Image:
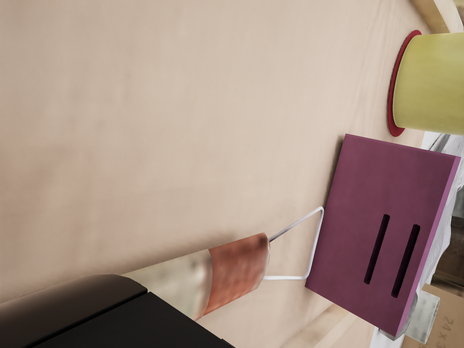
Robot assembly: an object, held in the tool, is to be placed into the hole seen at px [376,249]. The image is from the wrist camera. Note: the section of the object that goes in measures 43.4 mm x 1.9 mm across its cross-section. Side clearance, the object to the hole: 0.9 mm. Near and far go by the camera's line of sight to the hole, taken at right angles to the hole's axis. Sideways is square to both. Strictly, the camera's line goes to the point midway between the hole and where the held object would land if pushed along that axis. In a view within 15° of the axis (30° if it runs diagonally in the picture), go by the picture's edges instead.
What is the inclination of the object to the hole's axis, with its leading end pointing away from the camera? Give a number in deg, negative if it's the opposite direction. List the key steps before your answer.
If it were straight, the object would be seen about 28° from end-on
It's seen about 31° from end-on
Its back end leans 31 - 28 = 3° further from the camera, so its leading end points nearer to the camera
=> -3

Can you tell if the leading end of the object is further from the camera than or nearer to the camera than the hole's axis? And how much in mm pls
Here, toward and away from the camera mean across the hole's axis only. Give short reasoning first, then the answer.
Leading end at [316, 242], hole at [376, 249]
Gap along the axis ≈ 34.5 mm
Pushed straight in, it lands at [340, 232]
Its miss has a component of 22.4 px further from the camera
Scale that way ≈ 1.54 px/mm
Offset = 22.4 / 1.54 = 14.5 mm
=> 14.5 mm further
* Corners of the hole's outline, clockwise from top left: [384, 213], [390, 215], [369, 285], [363, 282]
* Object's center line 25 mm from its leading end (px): [292, 252]
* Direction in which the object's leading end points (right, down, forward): [0.67, -0.05, 0.74]
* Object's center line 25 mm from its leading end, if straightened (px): [293, 250]
